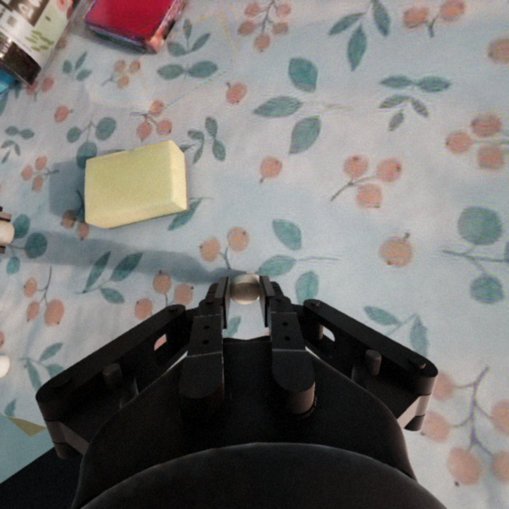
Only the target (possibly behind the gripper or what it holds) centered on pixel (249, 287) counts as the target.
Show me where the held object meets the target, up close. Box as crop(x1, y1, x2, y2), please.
crop(210, 230, 310, 330)
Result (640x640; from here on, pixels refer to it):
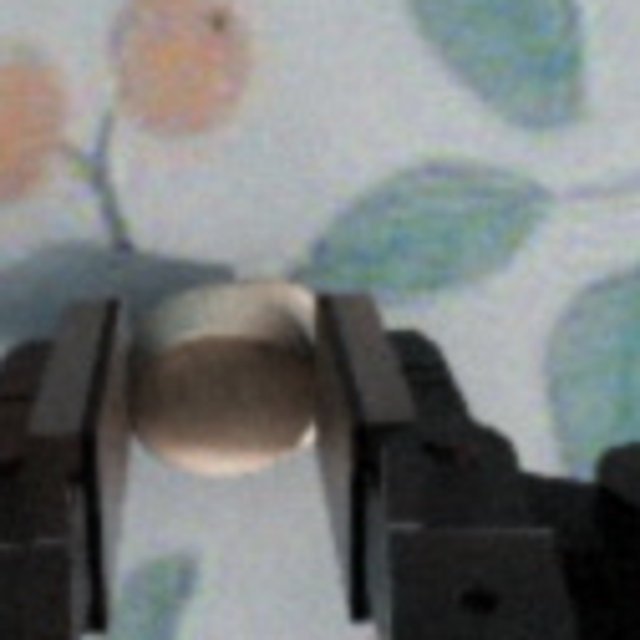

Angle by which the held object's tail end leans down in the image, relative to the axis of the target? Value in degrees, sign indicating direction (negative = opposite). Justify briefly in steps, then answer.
Leading end at (220, 355)
10 mm back along its center line: (221, 409)
If it were straight, that would be at (200, 357)
The difference has a component of 52.3 px down in the image
At about 8.32 px/mm, that's 52.3 / 8.32 = 6.3 mm
Its tail end leans asin(6.3 / 10) = 39° that way, so its leading end points up in the image
Final answer: 39

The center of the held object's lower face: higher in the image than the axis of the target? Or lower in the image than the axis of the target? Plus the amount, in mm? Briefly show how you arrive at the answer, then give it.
Leading end at (220, 355), target at (250, 367)
Gap along the axis ≈ 10.3 mm
Pushed straight on, it lands at (239, 354)
Its miss has a component of 13.2 px up in the image
Scale that way ≈ 7.41 px/mm
Offset = 13.2 / 7.41 = 1.8 mm
Final answer: higher, 1.8 mm

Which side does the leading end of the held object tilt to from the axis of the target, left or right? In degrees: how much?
left, 12°

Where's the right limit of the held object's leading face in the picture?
(313, 343)

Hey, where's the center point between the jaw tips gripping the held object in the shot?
(221, 392)

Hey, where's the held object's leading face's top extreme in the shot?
(222, 280)

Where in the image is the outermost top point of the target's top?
(250, 279)

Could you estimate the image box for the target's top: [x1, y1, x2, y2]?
[166, 279, 337, 457]

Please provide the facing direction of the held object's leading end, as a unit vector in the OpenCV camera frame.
[-0.06, -0.52, 0.85]

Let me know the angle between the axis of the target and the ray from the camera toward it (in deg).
13°

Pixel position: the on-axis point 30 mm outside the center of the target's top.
(192, 375)

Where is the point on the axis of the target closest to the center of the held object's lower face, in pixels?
(233, 370)

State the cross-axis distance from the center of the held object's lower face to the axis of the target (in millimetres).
2.4 mm
